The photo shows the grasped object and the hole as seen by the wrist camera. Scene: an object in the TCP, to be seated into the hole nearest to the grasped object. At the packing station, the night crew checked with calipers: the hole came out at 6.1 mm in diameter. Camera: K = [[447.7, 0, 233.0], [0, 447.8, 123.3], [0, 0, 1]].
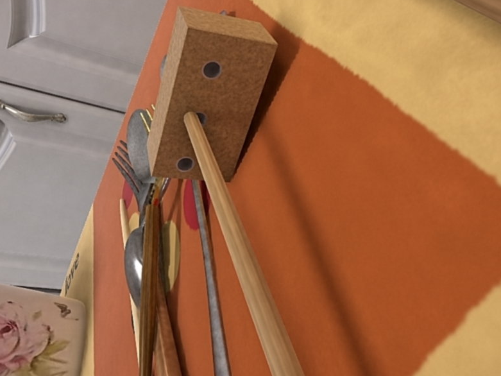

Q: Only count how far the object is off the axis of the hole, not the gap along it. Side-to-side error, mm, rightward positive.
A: -2.4 mm

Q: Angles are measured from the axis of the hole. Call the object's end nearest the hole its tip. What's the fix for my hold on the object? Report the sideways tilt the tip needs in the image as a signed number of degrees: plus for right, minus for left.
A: 2°

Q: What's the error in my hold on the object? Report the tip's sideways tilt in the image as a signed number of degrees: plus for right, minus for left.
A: -2°

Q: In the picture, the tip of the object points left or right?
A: left

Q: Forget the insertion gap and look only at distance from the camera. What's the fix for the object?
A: Move it away from the camera.

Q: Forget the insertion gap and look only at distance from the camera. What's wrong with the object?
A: Too close to the camera.

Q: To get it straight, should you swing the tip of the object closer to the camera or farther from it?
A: farther
